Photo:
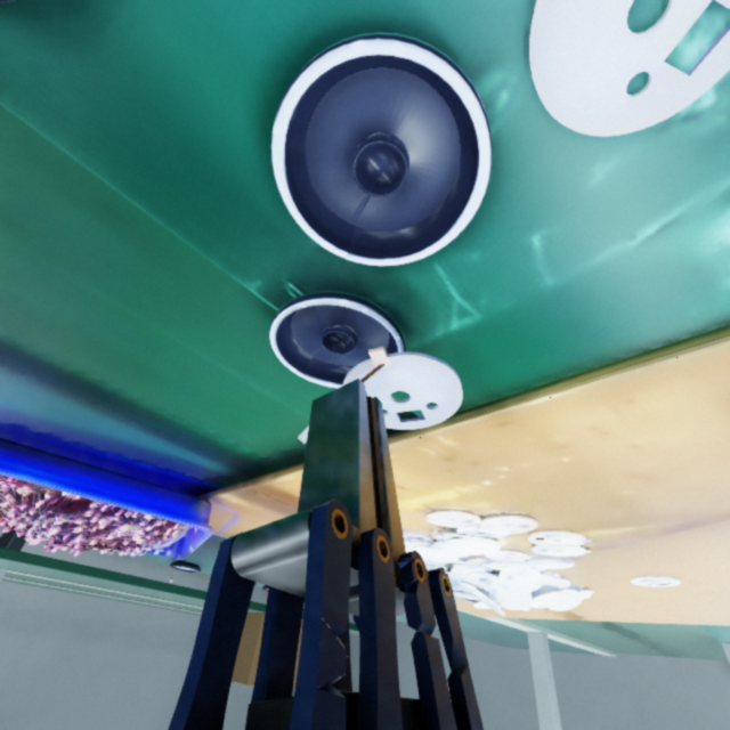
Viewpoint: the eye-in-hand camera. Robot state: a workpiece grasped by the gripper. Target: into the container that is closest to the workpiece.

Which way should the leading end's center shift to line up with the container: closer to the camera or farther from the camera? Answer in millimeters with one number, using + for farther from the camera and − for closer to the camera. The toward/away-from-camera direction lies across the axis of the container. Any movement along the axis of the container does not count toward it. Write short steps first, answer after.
Leading end at (398, 391), container at (336, 350)
Gap along the axis ≈ 22.3 mm
Pushed straight in, it lands at (400, 353)
Its miss has a component of 5.3 px closer to the camera
Scale that way ≈ 1.33 px/mm
Offset = 5.3 / 1.33 = 4.0 mm
=> +4.0

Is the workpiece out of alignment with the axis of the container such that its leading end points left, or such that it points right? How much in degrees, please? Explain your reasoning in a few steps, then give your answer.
Leading end at (398, 391)
30 mm back along its center line: (394, 453)
If it were straight, that would be at (394, 454)
The difference has a component of 0.2 px left
At about 2.55 px/mm, that's 0.2 / 2.55 = 0.1 mm
Its back end leans asin(0.1 / 30) = 0° that way
=> 0°

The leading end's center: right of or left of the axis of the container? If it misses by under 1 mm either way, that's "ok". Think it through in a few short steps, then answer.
Leading end at (398, 391), container at (336, 350)
Gap along the axis ≈ 22.3 mm
Pushed straight in, it lands at (400, 353)
Its miss has a component of 63.6 px right
Scale that way ≈ 2.07 px/mm
Offset = 63.6 / 2.07 = 30.7 mm
=> Right
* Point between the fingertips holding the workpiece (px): (347, 407)
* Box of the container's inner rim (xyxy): [277, 304, 396, 385]
